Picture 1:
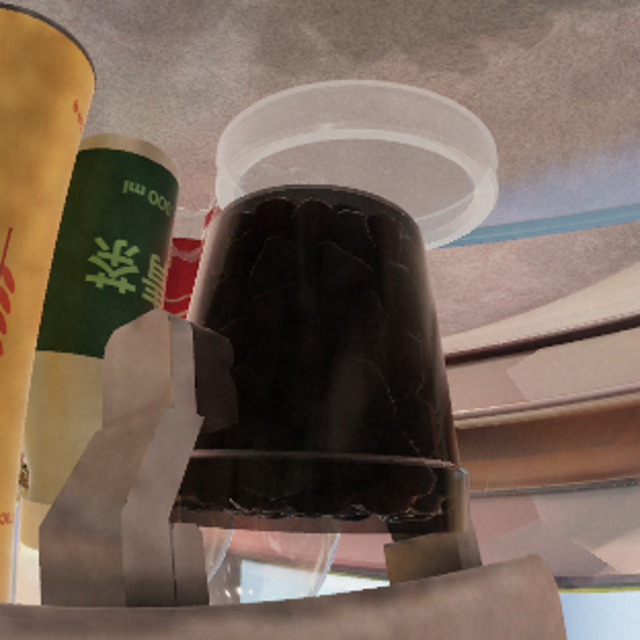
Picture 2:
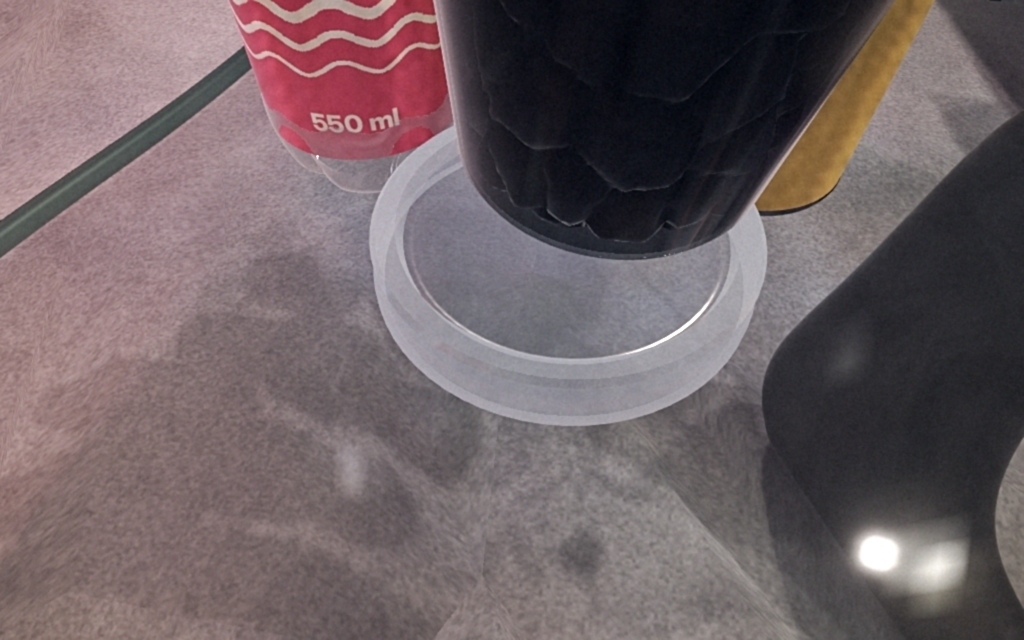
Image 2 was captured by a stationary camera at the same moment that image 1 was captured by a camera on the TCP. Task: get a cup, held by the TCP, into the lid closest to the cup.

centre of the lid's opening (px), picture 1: (356, 206)
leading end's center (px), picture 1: (315, 240)
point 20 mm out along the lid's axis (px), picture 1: (356, 284)
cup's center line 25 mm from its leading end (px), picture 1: (312, 340)
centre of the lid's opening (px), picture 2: (566, 216)
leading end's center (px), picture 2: (608, 148)
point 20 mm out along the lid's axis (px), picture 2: (576, 118)
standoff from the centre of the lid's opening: 9.1 mm
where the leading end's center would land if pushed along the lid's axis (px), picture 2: (602, 189)
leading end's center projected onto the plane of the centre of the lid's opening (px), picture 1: (317, 206)
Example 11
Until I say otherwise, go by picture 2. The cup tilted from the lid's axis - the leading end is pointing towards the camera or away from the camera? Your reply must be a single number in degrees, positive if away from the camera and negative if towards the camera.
2.4
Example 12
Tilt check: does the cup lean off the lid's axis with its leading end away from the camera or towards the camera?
away
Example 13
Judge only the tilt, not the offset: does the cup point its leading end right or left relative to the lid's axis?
left
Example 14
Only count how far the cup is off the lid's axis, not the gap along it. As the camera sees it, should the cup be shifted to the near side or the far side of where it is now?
the near side
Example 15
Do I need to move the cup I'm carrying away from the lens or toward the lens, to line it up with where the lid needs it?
I need to move it toward the lens.
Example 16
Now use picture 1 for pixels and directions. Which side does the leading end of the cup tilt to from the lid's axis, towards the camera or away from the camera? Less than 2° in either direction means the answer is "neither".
away
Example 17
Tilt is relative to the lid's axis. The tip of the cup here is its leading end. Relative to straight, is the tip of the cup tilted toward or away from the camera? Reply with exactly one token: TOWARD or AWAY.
AWAY
